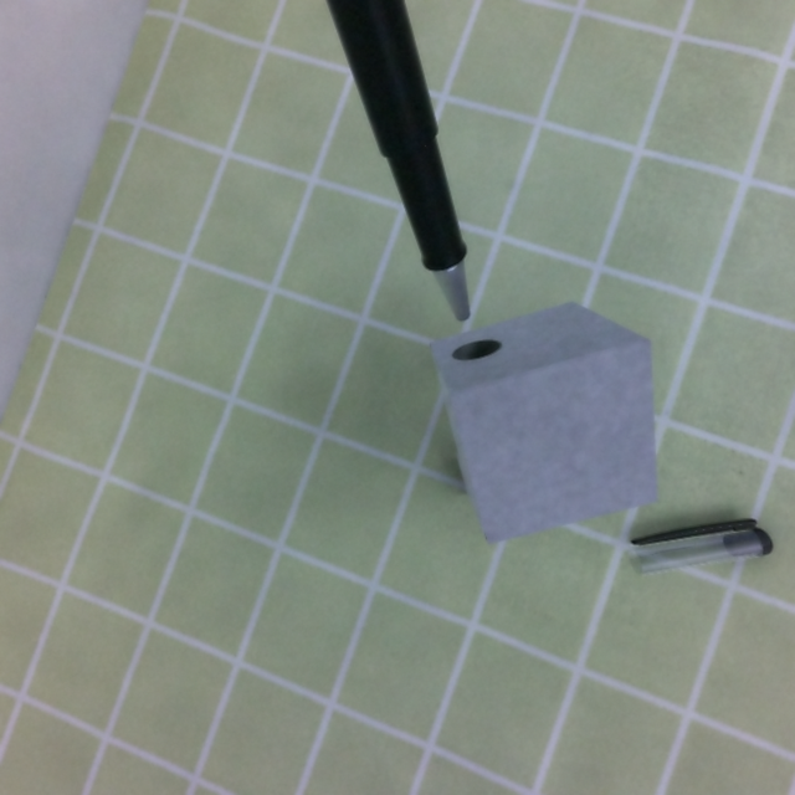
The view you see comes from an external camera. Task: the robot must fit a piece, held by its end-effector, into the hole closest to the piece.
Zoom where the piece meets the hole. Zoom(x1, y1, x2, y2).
zoom(400, 140, 650, 390)
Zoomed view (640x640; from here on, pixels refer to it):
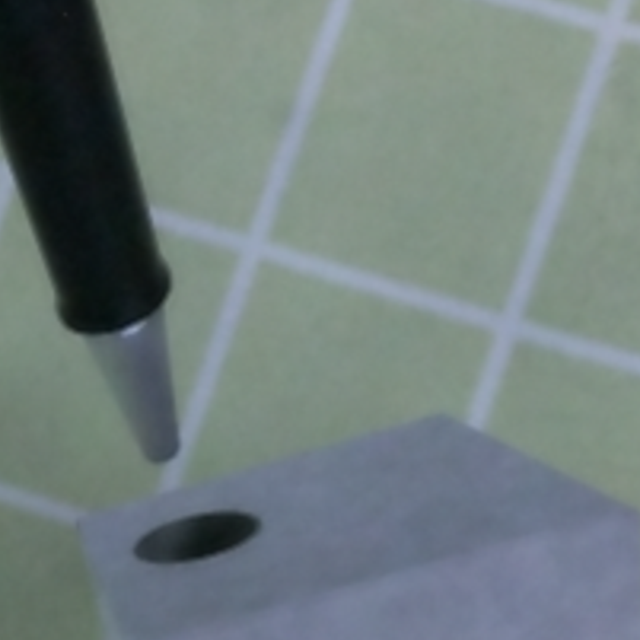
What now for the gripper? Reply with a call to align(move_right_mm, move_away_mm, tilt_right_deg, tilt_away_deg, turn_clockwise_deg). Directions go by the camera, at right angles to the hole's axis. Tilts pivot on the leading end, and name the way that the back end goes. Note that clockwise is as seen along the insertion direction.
align(1.2, 2.3, 3, 24, 0)
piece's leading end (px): (162, 452)
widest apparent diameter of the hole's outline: 119 px
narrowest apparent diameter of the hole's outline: 41 px
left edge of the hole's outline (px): (138, 550)
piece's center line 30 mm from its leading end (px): (55, 106)
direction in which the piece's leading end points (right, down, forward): [0.34, 0.60, 0.72]
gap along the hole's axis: 9 mm
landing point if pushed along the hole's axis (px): (184, 549)
